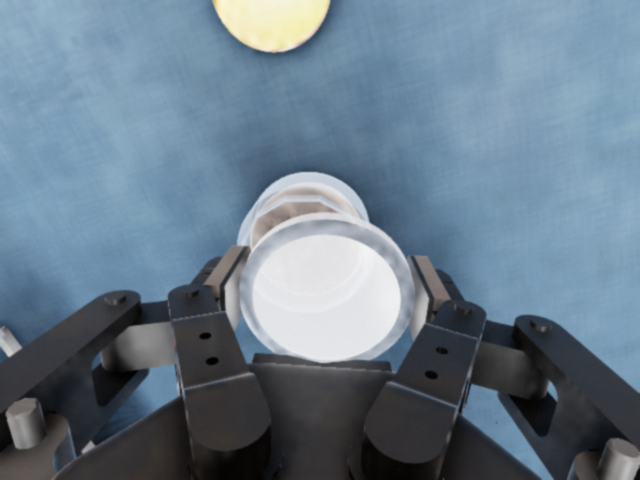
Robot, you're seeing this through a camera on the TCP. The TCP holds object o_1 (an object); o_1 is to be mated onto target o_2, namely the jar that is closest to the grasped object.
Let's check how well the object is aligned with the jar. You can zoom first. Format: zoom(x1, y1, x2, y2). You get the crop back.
zoom(120, 80, 440, 400)
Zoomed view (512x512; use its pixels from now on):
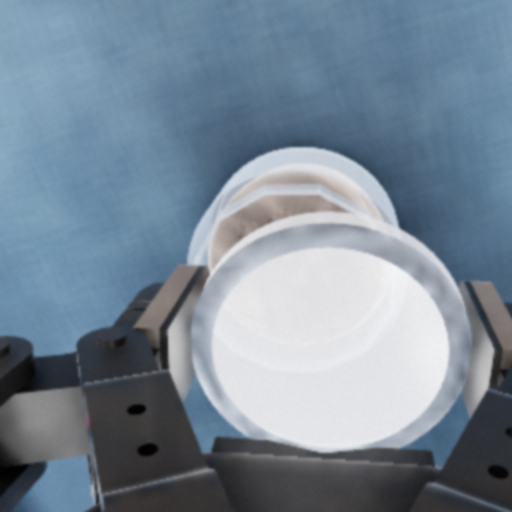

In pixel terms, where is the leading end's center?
(330, 338)

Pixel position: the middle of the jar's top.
(295, 285)

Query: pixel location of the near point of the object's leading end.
(348, 213)

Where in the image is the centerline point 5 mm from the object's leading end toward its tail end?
(329, 350)

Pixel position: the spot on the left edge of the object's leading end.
(196, 321)

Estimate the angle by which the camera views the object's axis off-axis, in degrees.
32.2°

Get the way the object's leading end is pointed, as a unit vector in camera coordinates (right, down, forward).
[0.05, -0.42, 0.91]

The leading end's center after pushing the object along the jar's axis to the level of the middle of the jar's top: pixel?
(333, 287)

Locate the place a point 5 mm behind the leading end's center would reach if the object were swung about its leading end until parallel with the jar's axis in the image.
(329, 349)

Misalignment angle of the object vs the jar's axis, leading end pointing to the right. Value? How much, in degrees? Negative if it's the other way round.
0.0

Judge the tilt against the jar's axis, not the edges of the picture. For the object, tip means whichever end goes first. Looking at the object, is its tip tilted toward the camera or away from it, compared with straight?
toward

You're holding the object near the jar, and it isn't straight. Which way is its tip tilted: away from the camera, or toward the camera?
toward

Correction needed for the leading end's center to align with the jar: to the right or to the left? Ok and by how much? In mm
left, 10.2 mm
